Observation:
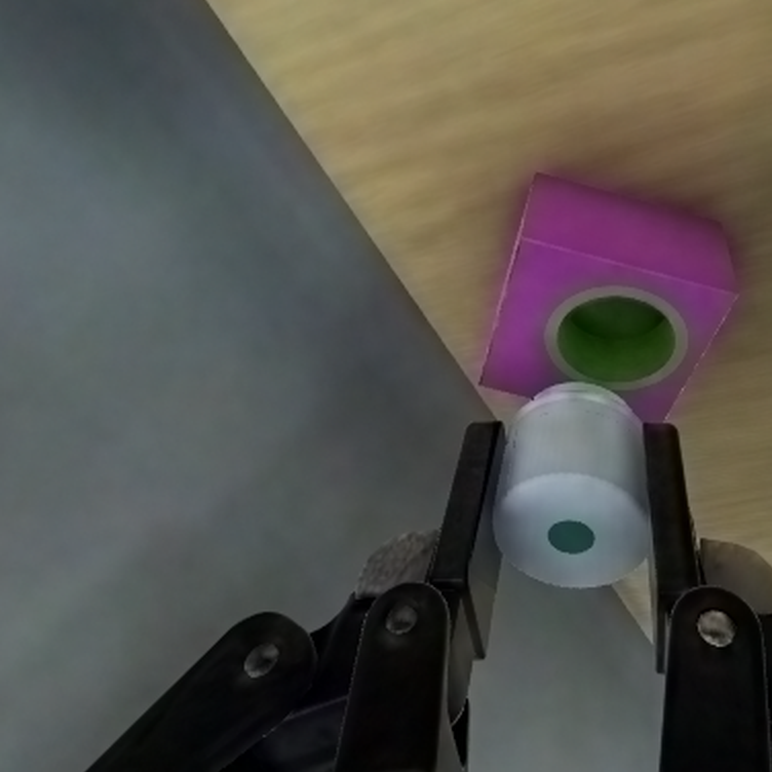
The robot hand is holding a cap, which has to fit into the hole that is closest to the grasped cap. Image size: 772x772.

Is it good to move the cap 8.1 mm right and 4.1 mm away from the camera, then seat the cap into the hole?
No. Swing the cap's tail end 10 degrees away from the camera, pivoting on its leading end. Then make that move, and push it straight in.
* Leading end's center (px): [578, 428]
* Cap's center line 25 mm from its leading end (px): [572, 520]
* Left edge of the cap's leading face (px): [521, 424]
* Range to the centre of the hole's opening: 16.8 cm
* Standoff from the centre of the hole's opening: 32.4 mm
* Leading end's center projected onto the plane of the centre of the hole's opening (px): [585, 328]
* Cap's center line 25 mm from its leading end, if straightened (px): [571, 534]
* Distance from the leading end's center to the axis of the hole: 9.1 mm
